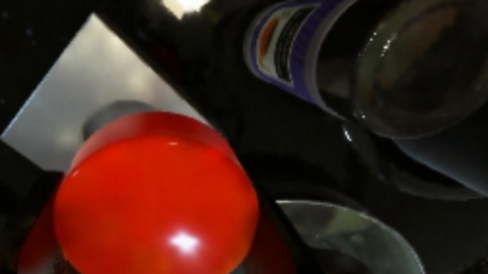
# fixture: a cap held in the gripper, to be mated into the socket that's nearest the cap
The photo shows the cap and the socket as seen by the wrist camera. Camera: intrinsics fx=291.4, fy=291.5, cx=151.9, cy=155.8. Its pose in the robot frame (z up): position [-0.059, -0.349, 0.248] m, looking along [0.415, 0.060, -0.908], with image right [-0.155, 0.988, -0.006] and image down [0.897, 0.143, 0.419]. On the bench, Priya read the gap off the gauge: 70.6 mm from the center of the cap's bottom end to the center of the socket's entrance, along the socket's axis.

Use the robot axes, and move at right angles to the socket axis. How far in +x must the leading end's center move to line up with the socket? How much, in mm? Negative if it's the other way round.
+17.1

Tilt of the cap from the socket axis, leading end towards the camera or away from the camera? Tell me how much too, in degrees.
1° towards

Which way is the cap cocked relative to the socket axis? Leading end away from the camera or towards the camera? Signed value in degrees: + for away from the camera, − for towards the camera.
-1

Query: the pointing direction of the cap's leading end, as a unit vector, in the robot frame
[-0.01, -0.01, -1.00]

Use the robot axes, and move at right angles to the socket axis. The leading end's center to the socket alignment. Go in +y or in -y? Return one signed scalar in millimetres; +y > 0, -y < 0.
-12.8

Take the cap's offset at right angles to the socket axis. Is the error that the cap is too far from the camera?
No

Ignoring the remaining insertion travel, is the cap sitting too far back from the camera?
No.

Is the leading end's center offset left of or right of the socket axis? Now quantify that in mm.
13.3 mm right

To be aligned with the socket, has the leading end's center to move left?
yes

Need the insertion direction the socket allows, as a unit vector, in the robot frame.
[0.00, 0.00, -1.00]

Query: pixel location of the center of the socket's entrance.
(127, 147)

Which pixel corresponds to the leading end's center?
(154, 187)

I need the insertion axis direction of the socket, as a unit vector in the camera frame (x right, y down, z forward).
[0.01, -0.42, 0.91]

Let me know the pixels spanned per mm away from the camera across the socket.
1.6

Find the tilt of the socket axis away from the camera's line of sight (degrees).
24

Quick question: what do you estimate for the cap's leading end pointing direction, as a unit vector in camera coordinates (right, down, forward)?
[0.00, -0.43, 0.90]

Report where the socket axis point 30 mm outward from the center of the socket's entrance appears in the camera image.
(122, 171)

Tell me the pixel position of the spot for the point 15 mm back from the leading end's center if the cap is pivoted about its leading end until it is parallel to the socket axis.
(154, 214)

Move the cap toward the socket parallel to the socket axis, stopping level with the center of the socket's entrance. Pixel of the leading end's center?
(154, 122)
